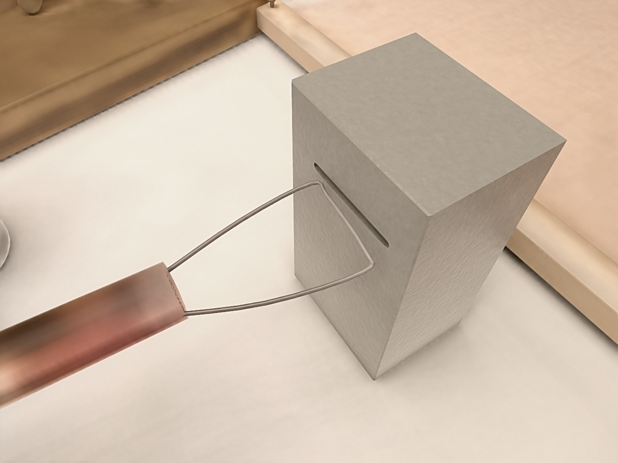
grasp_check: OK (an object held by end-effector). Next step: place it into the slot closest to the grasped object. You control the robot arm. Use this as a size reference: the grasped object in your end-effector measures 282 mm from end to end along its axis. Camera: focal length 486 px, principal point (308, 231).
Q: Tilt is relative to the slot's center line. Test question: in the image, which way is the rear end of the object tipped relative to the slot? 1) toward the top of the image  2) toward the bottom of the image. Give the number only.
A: 1
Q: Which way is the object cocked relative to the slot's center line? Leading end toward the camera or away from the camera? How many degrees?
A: 7.7 degrees toward
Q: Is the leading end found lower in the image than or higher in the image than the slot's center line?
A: Lower
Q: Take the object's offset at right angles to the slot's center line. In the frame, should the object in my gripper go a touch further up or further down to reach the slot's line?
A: up
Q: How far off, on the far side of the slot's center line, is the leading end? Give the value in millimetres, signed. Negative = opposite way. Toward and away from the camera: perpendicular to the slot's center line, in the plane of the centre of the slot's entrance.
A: 0
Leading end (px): (347, 218)
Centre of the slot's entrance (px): (349, 203)
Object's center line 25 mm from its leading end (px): (270, 253)
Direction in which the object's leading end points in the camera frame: [0.89, -0.41, 0.21]
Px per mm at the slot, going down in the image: 3.4
